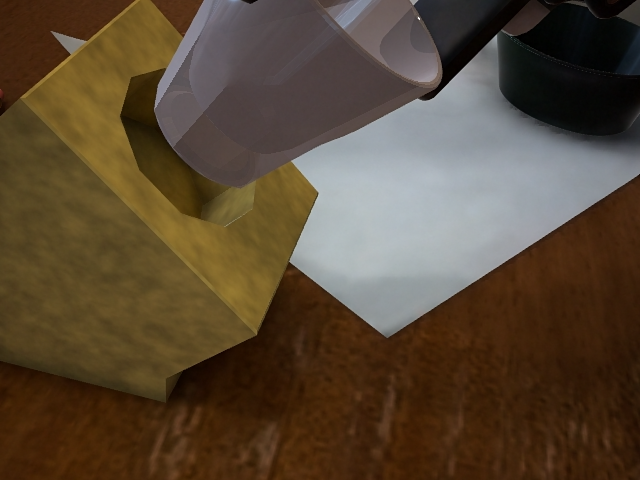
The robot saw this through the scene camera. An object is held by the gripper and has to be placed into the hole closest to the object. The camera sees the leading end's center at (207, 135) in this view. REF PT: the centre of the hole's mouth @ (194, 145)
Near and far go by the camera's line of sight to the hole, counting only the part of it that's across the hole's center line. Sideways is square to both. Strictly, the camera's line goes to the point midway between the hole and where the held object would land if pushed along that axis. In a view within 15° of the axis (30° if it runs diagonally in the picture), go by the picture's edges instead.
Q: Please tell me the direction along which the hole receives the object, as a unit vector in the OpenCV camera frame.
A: [-0.74, 0.40, 0.54]
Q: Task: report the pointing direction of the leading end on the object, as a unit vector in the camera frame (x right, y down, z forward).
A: [-0.68, 0.53, 0.50]
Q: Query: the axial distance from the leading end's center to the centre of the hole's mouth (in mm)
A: 5.6 mm
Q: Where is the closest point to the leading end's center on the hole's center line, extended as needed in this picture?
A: (207, 136)
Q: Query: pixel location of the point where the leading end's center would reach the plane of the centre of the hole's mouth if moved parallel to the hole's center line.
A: (193, 144)
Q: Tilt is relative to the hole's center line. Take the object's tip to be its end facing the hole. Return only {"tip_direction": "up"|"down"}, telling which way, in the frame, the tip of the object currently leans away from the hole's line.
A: {"tip_direction": "down"}
